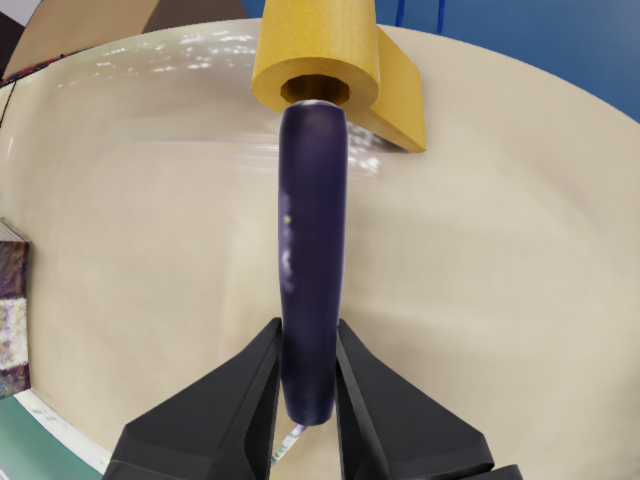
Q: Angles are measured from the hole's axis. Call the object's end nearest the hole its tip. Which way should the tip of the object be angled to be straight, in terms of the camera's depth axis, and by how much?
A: Away from the camera, 13.4°
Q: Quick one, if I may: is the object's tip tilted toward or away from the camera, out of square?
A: Toward
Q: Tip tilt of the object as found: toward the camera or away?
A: As found, the tip is tilted 13.4° toward the camera.
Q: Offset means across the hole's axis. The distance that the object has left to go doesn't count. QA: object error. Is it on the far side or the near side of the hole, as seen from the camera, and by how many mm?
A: Near side, 3.9 mm
